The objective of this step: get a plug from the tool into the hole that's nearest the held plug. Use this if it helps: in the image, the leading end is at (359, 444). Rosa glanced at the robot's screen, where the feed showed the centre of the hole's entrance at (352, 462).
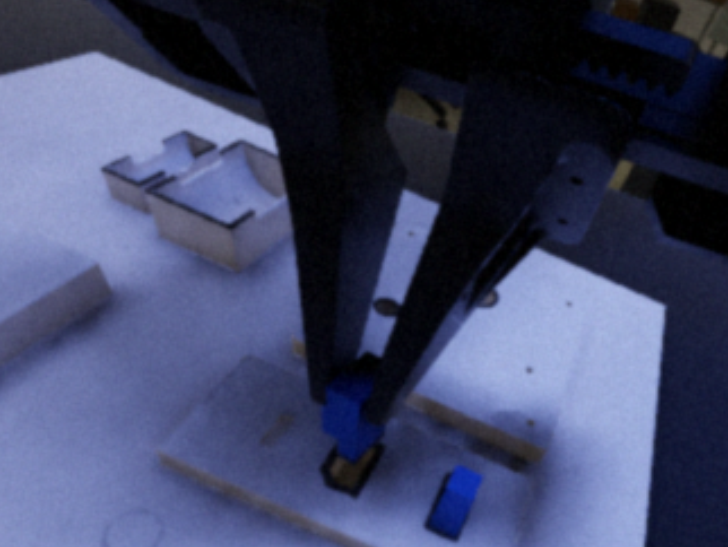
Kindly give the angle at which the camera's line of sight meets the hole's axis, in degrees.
33

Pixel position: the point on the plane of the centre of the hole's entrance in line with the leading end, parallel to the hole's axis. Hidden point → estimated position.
(357, 462)

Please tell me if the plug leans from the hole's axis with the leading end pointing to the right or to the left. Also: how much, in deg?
2 degrees right

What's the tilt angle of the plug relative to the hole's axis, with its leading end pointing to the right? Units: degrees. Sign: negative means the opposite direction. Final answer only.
2

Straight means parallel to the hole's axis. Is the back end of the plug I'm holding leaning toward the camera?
No.

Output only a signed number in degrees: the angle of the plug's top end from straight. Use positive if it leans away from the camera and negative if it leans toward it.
10

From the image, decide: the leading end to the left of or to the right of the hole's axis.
right

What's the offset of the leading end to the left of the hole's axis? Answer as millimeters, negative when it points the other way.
-1.6

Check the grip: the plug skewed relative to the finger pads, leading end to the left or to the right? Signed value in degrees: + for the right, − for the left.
0
